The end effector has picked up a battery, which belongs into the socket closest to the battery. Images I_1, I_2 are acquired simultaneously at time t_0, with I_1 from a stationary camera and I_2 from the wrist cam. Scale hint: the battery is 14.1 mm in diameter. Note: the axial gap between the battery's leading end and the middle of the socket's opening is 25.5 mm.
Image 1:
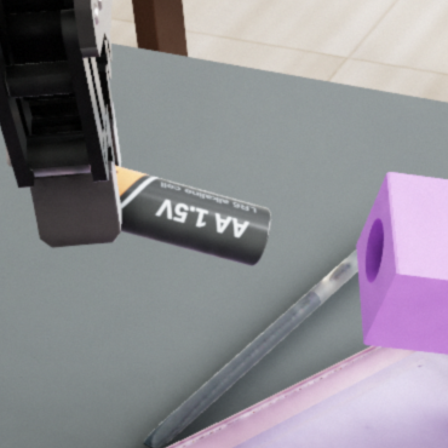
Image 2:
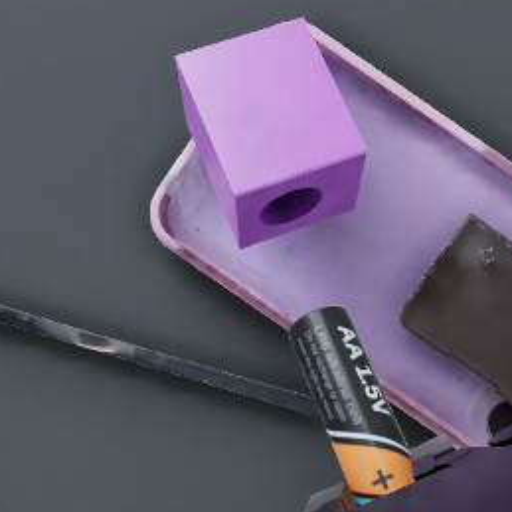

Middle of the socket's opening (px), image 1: [374, 250]
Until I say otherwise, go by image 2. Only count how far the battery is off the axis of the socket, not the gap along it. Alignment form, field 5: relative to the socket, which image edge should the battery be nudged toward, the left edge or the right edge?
Right edge
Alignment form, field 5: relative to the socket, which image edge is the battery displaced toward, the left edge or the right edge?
Left edge
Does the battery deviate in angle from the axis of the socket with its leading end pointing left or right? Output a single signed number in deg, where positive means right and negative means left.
0
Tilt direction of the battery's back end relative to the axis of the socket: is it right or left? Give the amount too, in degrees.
0°
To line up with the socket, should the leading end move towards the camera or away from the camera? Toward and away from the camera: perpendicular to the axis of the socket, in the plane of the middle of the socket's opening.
Towards
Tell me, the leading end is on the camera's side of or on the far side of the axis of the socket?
Far side
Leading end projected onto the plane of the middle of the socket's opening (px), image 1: [367, 250]
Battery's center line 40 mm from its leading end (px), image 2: [388, 488]
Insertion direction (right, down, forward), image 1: [0.98, 0.13, 0.15]
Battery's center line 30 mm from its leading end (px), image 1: [139, 204]
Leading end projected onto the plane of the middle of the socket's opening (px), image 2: [274, 223]
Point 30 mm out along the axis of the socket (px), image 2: [344, 326]
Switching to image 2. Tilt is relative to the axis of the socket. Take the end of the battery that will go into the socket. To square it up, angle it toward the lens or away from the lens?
Toward the lens
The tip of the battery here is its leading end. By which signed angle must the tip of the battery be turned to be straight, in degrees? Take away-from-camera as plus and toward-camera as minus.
-10°
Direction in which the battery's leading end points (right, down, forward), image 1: [0.94, 0.26, 0.24]
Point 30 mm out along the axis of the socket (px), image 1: [247, 234]
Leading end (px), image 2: [317, 321]
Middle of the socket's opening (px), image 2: [290, 207]
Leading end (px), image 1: [262, 237]
